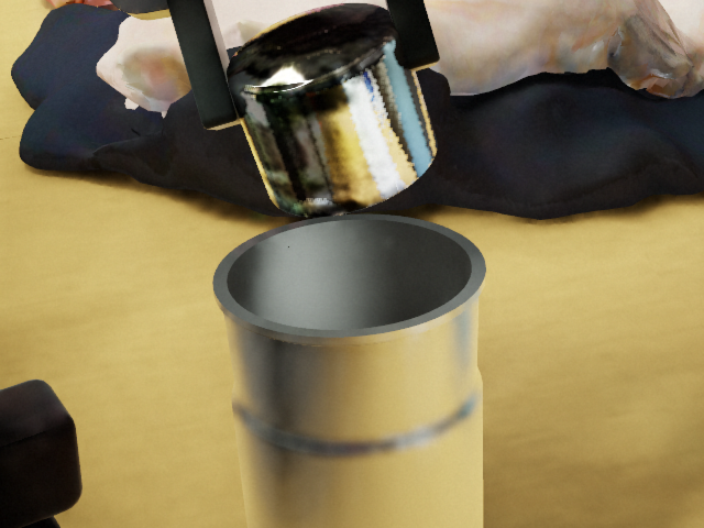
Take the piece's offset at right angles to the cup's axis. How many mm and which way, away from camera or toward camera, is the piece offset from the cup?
11.6 mm away from the camera.

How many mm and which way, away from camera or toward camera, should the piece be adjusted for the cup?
11.6 mm toward the camera.

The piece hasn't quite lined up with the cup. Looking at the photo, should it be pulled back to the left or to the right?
It should be pulled back to the left.

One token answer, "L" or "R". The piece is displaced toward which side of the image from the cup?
R

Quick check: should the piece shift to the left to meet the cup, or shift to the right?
It should shift to the left.

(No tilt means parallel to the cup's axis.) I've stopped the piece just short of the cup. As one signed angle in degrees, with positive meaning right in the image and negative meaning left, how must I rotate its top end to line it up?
14°

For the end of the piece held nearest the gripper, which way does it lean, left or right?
left

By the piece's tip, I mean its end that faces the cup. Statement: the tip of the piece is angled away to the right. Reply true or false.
true

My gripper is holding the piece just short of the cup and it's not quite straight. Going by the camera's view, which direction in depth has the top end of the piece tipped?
Toward the camera

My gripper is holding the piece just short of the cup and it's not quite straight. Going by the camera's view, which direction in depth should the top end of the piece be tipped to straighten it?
Away from the camera

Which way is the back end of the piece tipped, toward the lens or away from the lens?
Toward the lens
